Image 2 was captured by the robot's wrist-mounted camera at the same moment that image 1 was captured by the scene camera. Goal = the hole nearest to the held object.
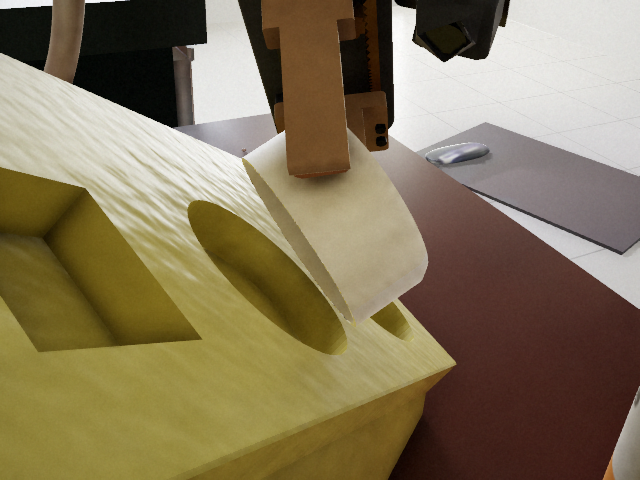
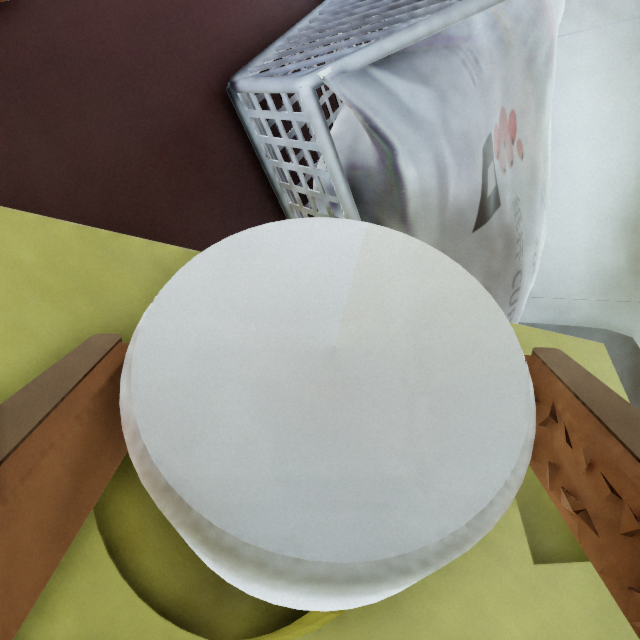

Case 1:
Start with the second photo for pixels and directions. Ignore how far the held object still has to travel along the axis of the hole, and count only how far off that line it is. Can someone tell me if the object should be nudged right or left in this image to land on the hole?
It should be nudged left.
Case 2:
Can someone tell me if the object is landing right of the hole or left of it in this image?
It's landing right of it.
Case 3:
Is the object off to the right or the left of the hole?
It's off to the right.
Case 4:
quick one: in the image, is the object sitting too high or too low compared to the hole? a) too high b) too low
a
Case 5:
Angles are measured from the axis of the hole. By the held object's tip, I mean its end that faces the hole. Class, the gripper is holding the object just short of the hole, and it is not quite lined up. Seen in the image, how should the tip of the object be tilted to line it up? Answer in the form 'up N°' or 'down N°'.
up 4°
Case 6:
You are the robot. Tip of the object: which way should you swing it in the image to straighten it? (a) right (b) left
b
